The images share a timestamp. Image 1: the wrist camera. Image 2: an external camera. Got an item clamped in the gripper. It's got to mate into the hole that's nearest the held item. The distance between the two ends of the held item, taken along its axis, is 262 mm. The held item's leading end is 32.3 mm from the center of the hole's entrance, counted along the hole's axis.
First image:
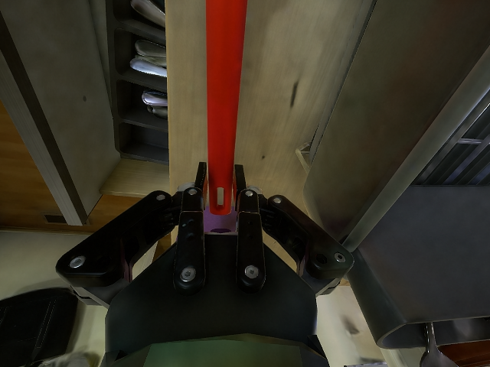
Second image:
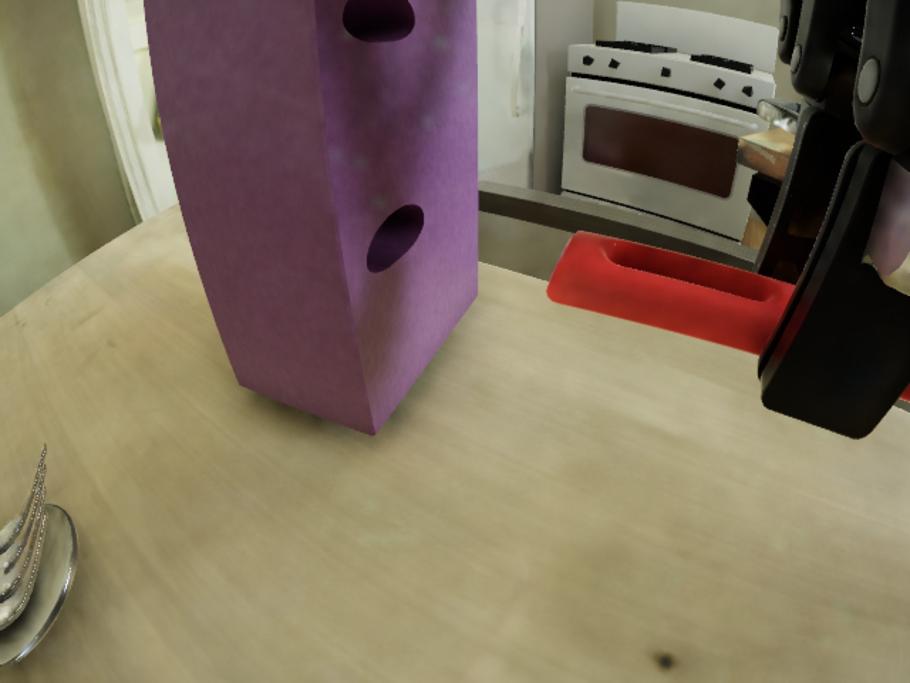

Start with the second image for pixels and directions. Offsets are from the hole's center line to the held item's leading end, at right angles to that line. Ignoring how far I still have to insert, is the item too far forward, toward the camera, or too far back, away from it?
It's too far forward.
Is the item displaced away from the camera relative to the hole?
No
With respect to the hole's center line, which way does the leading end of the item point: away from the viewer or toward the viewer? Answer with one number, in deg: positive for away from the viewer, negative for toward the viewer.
+3
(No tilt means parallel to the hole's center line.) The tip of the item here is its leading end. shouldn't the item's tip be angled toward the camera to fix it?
yes
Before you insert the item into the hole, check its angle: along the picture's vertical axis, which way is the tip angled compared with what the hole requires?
Up
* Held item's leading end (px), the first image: (220, 213)
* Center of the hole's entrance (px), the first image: (220, 232)
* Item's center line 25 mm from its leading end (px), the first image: (220, 194)
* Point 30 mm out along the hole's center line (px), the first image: (219, 214)
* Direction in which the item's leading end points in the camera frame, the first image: [-0.10, 0.77, 0.63]
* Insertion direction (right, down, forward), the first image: [-0.04, 0.77, 0.64]
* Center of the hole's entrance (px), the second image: (397, 234)
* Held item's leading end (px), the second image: (559, 260)
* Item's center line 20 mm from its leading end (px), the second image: (672, 287)
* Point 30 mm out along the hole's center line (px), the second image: (547, 258)
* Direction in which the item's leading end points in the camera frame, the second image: [-0.90, -0.25, 0.36]
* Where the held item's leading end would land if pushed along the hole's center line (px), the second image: (395, 234)
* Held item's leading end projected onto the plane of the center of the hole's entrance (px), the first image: (221, 232)
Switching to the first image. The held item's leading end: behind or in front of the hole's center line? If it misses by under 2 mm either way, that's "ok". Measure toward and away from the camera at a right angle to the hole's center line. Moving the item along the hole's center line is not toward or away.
ok
